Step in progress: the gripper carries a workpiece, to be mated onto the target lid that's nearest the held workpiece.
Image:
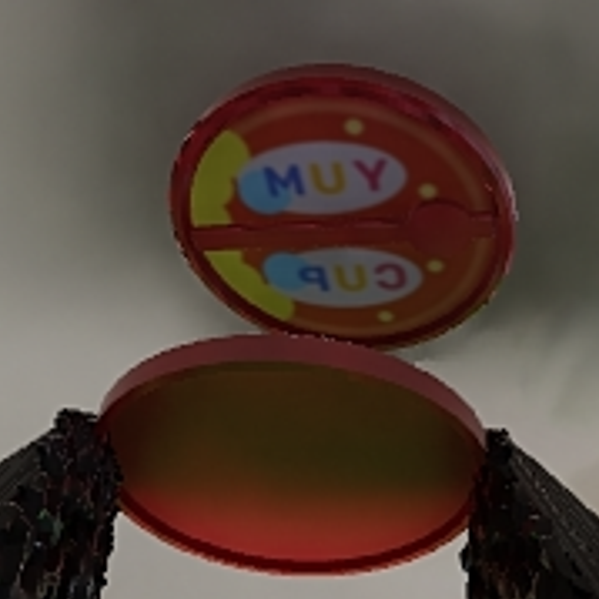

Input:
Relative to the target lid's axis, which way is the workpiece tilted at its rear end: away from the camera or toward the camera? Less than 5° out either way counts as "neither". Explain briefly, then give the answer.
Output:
Leading end at [290, 462]
10 mm back along its center line: [284, 529]
If it were straight, that would be at [275, 528]
The difference has a component of 1.0 px toward the camera
At about 3.75 px/mm, that's 1.0 / 3.75 = 0.3 mm
Its rear end leans asin(0.3 / 10) = 2° that way, so its leading end points away from the camera
Answer: neither
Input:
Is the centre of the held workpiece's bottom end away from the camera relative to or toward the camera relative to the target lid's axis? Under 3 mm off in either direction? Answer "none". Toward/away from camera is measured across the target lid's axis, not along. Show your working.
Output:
Leading end at [290, 462], target lid at [337, 236]
Gap along the axis ≈ 29.0 mm
Pushed straight on, it lands at [326, 304]
Its miss has a component of 68.4 px away from the camera
Scale that way ≈ 4.94 px/mm
Offset = 68.4 / 4.94 = 13.8 mm
Answer: away
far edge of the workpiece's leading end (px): [270, 548]
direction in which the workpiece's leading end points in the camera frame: [0.04, -0.56, 0.83]
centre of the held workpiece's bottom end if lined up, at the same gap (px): [299, 398]
